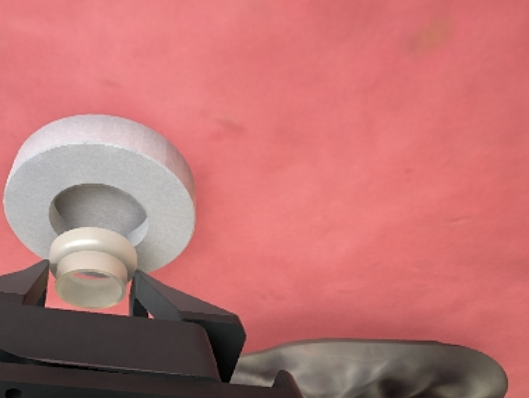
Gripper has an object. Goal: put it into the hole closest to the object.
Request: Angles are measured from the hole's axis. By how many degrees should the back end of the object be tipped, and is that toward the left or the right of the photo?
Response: 4°, toward the left.
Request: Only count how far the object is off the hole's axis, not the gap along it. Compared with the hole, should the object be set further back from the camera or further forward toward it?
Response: Further forward
